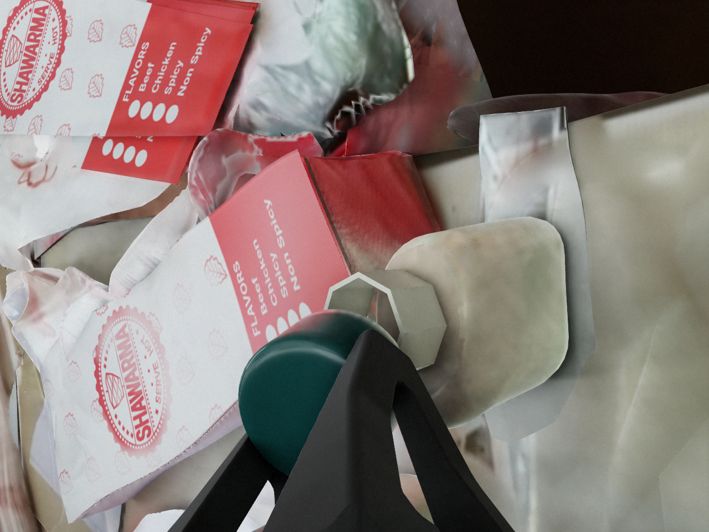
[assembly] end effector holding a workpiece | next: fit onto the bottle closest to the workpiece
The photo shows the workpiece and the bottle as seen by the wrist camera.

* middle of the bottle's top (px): (359, 329)
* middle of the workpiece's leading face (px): (341, 377)
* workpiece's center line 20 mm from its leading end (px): (309, 410)
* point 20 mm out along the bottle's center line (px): (304, 337)
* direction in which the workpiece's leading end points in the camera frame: [0.34, -0.22, 0.91]
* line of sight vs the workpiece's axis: 31°
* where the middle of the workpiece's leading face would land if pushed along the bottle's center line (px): (371, 371)
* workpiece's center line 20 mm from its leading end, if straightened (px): (281, 391)

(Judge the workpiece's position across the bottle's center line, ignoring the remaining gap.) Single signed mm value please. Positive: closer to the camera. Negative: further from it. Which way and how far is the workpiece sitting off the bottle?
1

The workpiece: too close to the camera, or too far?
Too close

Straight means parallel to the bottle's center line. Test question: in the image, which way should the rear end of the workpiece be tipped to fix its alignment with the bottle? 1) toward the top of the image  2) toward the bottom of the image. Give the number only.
1

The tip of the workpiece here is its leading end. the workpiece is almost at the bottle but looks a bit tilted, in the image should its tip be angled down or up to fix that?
its tip should be angled down.

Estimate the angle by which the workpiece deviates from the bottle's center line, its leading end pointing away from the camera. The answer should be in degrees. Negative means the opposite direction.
19

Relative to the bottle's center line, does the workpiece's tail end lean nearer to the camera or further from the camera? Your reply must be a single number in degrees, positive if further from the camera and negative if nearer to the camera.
-19
